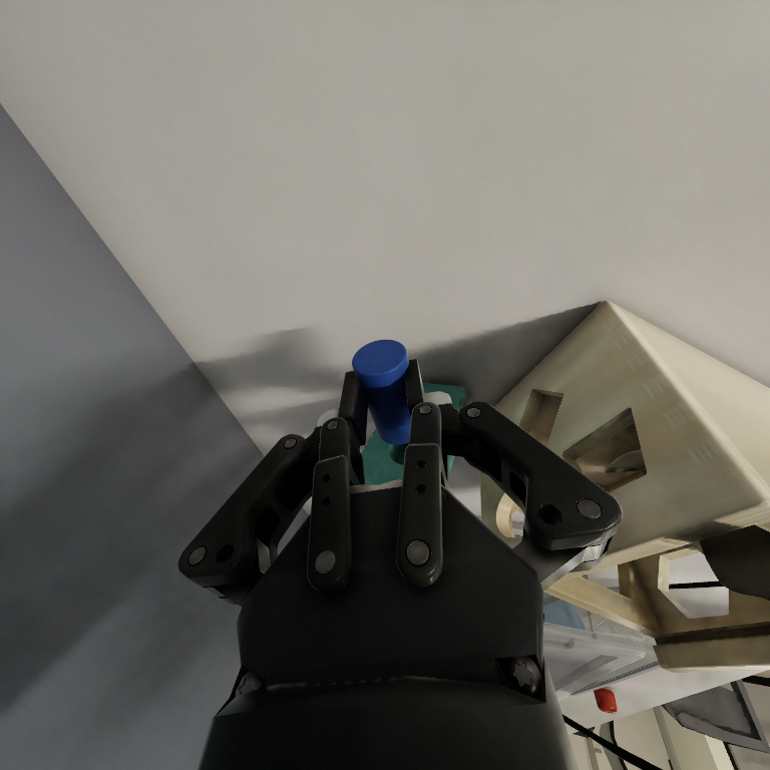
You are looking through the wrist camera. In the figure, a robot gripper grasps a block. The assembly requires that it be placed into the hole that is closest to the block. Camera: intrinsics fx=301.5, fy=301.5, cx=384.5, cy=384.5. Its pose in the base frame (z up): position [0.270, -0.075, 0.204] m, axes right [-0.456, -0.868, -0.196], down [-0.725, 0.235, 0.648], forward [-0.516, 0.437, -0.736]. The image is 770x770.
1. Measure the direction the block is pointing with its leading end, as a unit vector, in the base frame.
[-0.96, 0.27, -0.08]
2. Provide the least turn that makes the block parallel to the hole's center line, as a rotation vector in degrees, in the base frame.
[1, 4, 2]
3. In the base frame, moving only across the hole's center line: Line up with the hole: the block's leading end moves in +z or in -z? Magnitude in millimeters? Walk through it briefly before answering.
Move right ≈ 2.8 mm, along [-0.23, -0.91, -0.36]
Move away from the camera ≈ -0.1 mm, along [0.09, 0.34, -0.93]
z: 2.8 × -0.36 + -0.1 × -0.93 = -0.9 mm
Final answer: -z, 0.9 mm
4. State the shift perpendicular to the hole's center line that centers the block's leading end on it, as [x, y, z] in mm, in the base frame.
[-0.7, -2.6, -0.9]
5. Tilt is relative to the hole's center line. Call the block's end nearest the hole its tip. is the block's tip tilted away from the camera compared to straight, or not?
yes
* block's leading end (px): [399, 426]
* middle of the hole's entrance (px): [409, 446]
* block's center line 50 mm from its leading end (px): [382, 369]
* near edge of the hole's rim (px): [414, 464]
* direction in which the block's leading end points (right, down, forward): [0.21, 0.71, 0.67]
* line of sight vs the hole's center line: 40°
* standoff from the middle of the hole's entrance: 21.8 mm
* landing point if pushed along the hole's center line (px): [405, 447]
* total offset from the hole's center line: 2.8 mm
